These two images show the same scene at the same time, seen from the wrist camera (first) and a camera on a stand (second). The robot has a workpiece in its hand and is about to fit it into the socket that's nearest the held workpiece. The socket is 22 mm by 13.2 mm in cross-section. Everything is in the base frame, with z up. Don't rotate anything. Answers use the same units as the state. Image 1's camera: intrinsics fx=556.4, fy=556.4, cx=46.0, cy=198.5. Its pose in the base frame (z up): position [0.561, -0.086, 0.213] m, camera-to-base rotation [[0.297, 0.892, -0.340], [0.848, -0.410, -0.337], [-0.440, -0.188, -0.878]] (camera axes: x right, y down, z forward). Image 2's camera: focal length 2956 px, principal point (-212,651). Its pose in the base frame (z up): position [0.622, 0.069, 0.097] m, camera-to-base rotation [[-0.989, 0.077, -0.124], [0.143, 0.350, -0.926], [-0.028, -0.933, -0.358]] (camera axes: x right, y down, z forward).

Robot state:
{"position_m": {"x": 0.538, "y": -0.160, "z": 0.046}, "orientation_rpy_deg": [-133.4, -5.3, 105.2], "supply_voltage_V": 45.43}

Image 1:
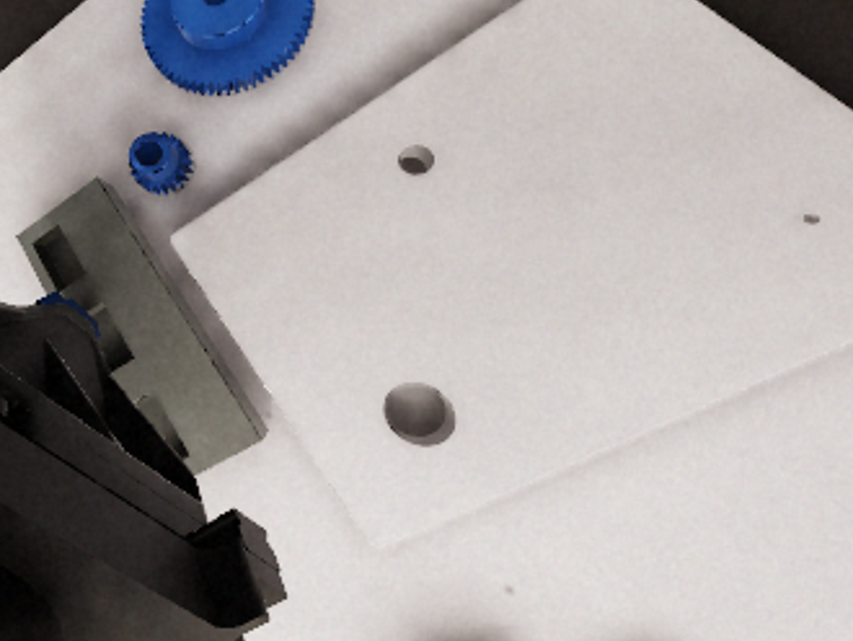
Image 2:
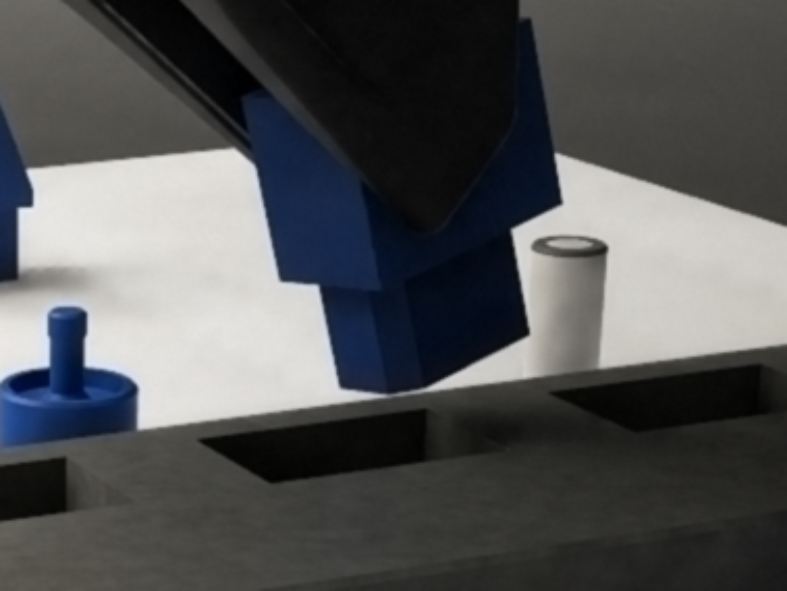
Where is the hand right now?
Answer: {"x": 0.538, "y": -0.160, "z": 0.046}
